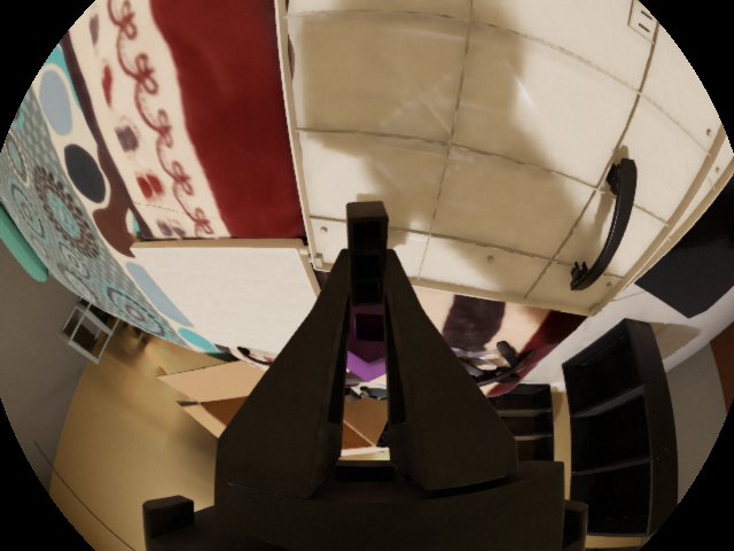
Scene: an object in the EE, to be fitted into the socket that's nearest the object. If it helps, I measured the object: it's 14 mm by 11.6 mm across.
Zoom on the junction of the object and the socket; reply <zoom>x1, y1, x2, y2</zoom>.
<zoom>270, 160, 490, 380</zoom>
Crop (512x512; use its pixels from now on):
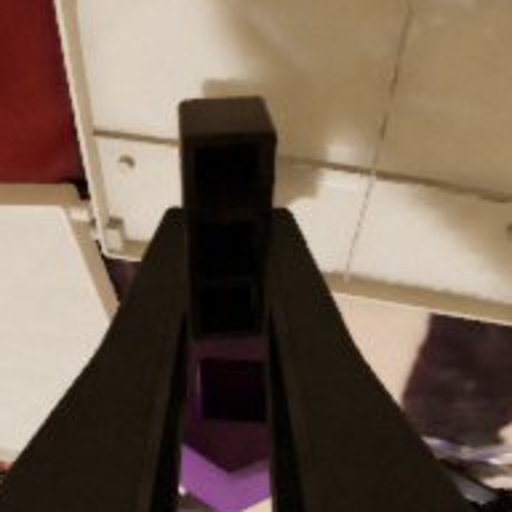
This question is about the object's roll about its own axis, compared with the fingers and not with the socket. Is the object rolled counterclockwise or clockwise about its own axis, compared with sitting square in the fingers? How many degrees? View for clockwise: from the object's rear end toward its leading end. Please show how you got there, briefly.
Across its leading end, its midline runs from (187, 320) to (259, 315)
Square in the fingers, that would run from (187, 317) to (260, 318)
So it's rolled about 7° counterclockwise
=> 7° counterclockwise
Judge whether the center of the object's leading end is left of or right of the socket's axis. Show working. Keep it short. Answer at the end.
Leading end at (223, 317), socket at (235, 389)
Gap along the axis ≈ 25.7 mm
Pushed straight in, it lands at (224, 382)
Its miss has a component of 11.6 px left
Scale that way ≈ 4.43 px/mm
Offset = 11.6 / 4.43 = 2.6 mm
=> left
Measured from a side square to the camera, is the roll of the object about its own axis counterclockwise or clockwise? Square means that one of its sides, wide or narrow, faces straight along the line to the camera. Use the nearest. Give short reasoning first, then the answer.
Across its leading end, its midline runs from (187, 320) to (259, 315)
Square to the camera, that would run from (187, 317) to (260, 318)
So it's rolled about 7° counterclockwise
=> counterclockwise
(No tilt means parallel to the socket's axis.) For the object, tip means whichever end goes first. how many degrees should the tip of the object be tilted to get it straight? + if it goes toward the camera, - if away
-8°
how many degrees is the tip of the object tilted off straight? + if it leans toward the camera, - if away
+8°
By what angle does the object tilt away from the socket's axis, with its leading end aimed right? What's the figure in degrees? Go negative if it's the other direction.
0
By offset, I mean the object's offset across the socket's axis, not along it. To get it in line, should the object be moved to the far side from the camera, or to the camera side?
To the camera side, 1.7 mm.
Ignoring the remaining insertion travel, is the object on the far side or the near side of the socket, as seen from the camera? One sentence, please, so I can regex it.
It is on the far side.
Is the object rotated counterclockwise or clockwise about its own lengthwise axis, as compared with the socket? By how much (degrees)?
11° counterclockwise
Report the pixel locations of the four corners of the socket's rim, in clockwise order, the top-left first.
(199, 356), (277, 361), (274, 423), (192, 417)
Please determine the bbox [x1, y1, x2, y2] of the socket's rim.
[192, 356, 277, 423]
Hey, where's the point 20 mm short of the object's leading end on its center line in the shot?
(224, 237)
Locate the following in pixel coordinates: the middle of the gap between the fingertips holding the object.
(227, 229)
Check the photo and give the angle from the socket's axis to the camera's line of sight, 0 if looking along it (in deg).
28
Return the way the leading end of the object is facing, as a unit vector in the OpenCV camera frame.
[-0.01, 0.74, 0.68]
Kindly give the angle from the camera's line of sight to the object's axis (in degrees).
43
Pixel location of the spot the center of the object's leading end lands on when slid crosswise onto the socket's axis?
(237, 325)
